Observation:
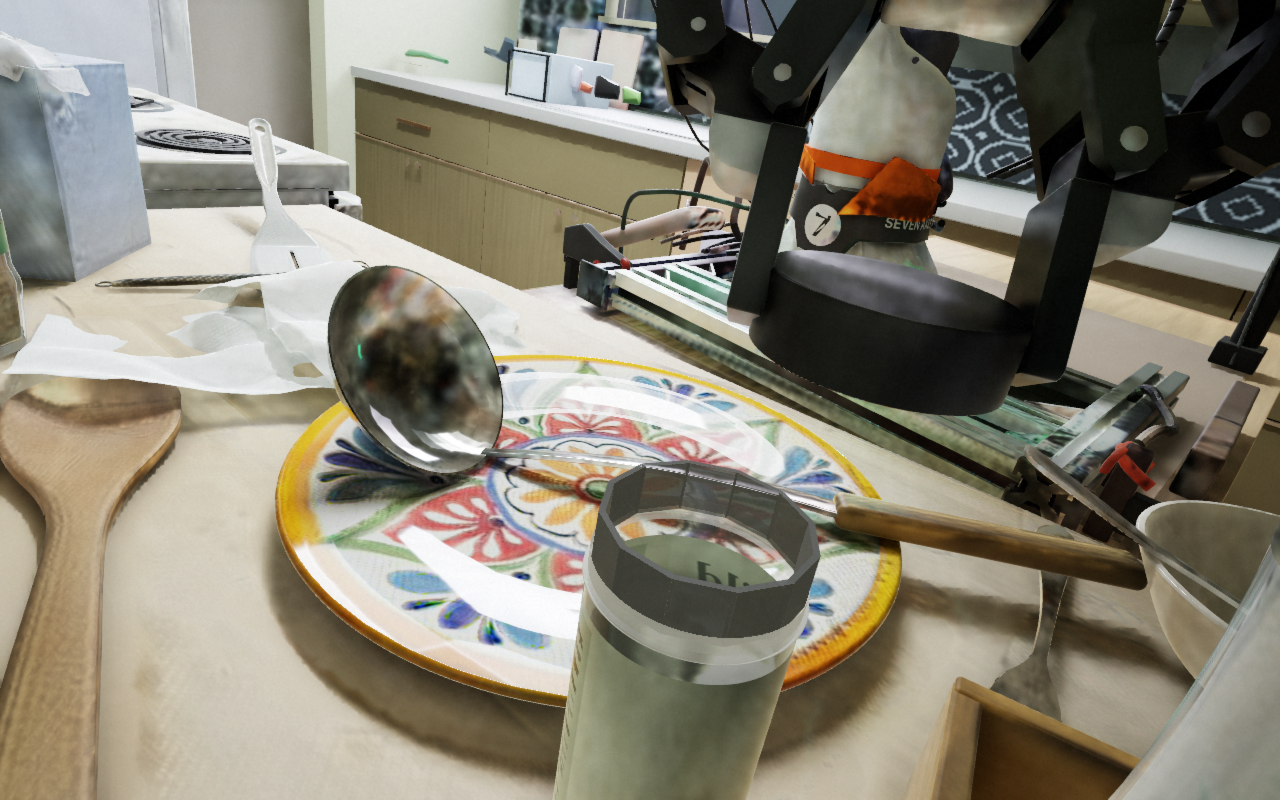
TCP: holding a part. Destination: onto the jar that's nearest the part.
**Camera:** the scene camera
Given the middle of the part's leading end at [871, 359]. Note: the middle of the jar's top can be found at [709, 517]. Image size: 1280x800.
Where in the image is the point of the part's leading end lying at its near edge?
[870, 404]

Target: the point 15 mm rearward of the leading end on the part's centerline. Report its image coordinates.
[894, 289]

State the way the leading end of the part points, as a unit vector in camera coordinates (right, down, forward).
[-0.17, 0.89, 0.41]

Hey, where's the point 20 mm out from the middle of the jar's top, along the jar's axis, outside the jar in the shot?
[730, 430]

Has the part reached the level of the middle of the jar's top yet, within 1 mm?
No

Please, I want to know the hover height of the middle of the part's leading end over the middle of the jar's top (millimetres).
33.4 mm

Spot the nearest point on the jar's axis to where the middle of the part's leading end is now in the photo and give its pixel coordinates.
[745, 366]

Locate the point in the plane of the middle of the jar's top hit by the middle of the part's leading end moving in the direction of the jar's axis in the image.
[828, 495]

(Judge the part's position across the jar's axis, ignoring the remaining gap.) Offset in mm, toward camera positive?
-22.8 mm

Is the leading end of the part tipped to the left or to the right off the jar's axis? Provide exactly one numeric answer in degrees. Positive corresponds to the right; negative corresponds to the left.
-0.9
